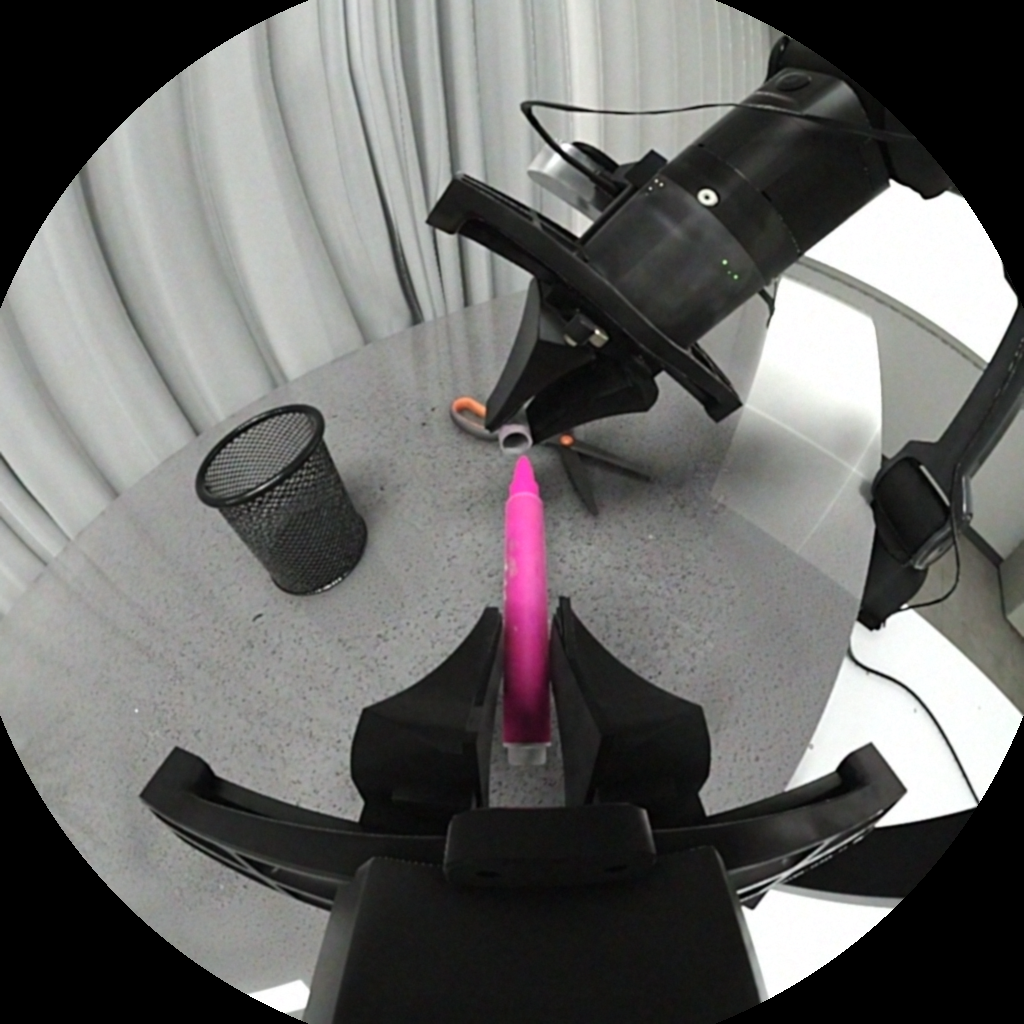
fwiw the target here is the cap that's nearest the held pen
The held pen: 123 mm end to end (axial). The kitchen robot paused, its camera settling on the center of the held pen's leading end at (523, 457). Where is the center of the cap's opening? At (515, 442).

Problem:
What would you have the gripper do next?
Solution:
Swing the held pen's rear end 7° to the right and 5° toward the viewer, pivoting on its leading end. Move the held pen 2.2 mm to the left. Then guide it straight in.
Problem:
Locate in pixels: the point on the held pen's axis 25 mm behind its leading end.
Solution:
(524, 503)
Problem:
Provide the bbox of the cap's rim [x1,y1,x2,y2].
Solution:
[502, 432, 528, 452]
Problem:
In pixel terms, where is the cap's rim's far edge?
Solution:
(517, 452)
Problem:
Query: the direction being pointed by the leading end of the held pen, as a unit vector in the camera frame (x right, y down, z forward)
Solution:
[0.00, -0.83, 0.56]
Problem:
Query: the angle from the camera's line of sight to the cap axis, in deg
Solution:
41
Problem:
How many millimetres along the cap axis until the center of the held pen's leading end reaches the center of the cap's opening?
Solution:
10.4 mm
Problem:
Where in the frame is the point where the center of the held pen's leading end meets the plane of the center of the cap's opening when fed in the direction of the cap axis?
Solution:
(520, 442)
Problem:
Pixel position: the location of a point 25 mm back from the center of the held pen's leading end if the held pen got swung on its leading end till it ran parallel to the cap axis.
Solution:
(531, 499)
